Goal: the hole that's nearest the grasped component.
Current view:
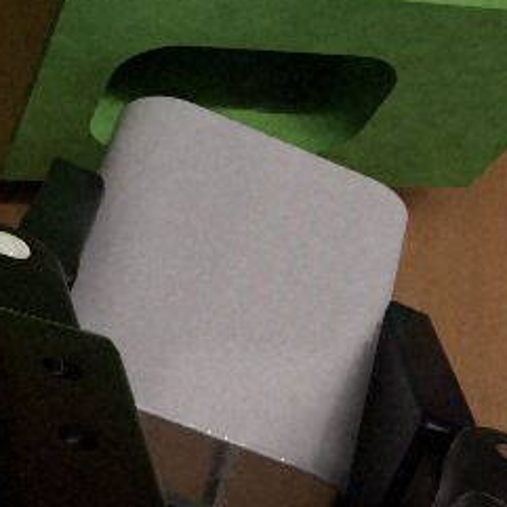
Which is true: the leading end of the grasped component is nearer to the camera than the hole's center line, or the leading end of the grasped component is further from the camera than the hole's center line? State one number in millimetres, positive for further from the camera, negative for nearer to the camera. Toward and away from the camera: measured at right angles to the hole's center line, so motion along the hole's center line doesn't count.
-0.9

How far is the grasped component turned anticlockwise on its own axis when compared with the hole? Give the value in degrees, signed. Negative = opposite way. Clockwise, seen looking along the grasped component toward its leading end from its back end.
0

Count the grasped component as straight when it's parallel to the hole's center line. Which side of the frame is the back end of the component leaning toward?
Left

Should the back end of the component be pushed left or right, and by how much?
Right, 22°

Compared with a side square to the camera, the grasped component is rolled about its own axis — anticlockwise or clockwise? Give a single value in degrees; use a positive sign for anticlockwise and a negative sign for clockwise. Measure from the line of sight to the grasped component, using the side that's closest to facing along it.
-11

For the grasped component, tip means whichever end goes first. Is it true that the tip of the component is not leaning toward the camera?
Yes
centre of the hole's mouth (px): (244, 104)
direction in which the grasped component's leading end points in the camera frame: [0.22, -0.79, 0.57]
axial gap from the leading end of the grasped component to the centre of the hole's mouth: 13.9 mm
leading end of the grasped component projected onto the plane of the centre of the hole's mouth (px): (235, 103)
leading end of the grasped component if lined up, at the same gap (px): (260, 190)
